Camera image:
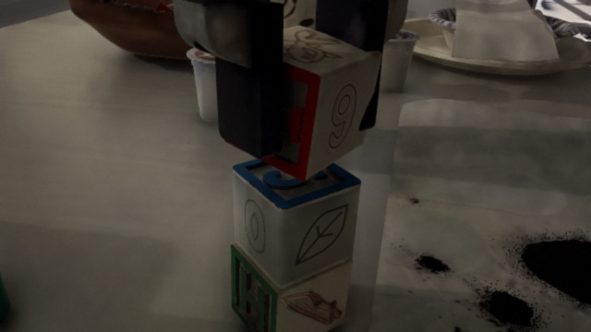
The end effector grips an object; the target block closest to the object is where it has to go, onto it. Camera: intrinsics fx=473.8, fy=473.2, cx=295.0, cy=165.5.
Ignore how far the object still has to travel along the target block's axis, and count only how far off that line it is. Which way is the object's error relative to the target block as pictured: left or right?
Left
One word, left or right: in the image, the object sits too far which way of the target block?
left
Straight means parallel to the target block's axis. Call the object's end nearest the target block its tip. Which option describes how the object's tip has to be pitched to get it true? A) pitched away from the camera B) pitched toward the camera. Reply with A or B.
B
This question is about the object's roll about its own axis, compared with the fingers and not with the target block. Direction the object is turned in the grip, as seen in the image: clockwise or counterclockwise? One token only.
counterclockwise
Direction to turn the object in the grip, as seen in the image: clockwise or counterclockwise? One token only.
clockwise
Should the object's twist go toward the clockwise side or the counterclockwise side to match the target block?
clockwise
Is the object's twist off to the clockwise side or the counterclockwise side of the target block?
counterclockwise
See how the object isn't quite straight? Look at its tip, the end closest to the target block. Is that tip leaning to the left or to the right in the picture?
Left
